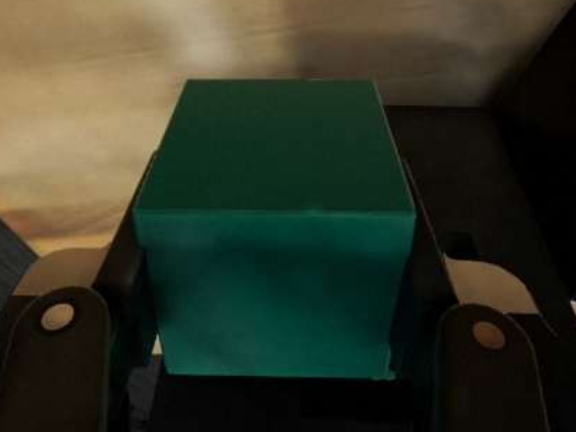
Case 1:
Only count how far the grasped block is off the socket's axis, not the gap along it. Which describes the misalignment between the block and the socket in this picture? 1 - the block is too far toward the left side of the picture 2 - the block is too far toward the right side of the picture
1
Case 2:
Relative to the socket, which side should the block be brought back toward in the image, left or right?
Right
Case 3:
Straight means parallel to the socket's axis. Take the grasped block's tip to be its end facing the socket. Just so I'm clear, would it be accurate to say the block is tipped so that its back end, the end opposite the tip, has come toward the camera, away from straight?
No
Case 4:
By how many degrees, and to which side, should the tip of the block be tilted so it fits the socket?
3.0° to the left
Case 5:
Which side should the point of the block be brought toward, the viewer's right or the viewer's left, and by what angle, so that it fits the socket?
The viewer's left, 3.0°
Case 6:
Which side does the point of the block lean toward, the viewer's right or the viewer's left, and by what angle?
The viewer's right, 3.0°
